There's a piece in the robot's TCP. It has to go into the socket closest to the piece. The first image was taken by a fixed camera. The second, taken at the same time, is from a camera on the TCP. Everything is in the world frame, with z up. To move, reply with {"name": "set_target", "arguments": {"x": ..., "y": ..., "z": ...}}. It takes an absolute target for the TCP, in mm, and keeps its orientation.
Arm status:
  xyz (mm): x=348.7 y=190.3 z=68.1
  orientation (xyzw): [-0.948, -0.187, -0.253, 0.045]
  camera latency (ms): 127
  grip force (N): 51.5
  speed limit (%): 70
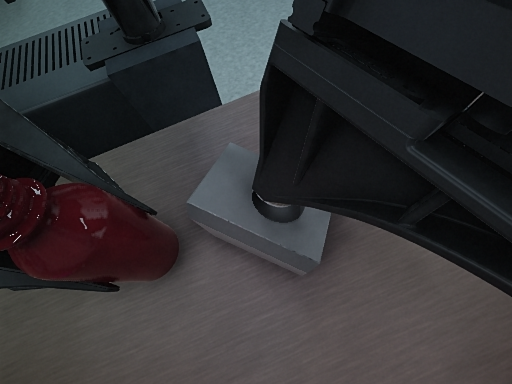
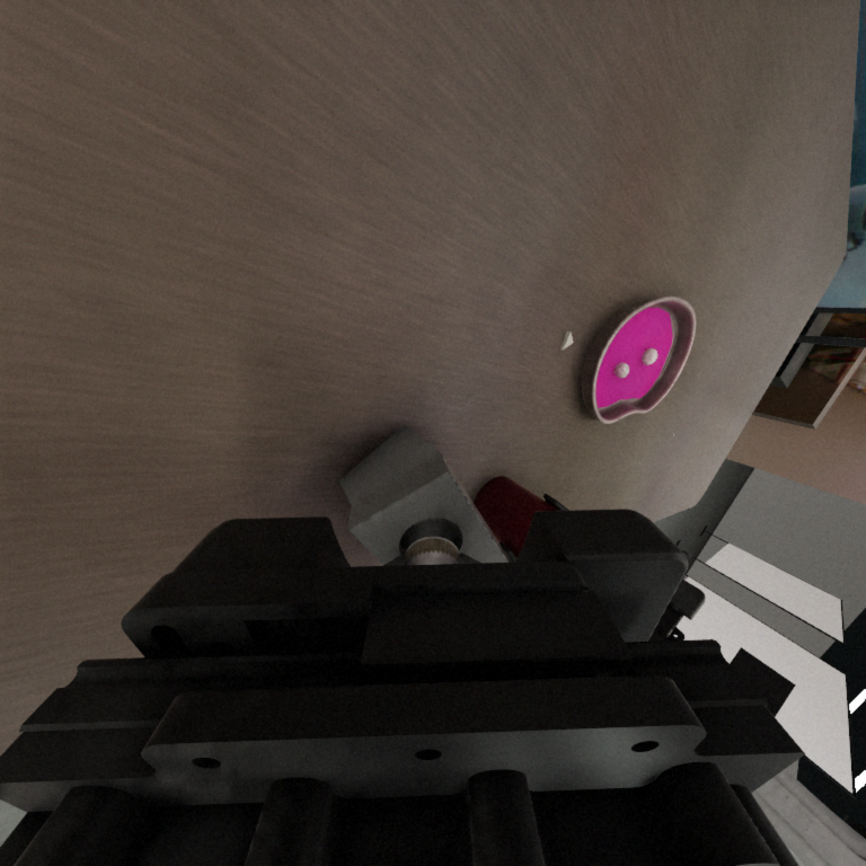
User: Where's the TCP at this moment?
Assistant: x=348.7 y=190.3 z=68.1
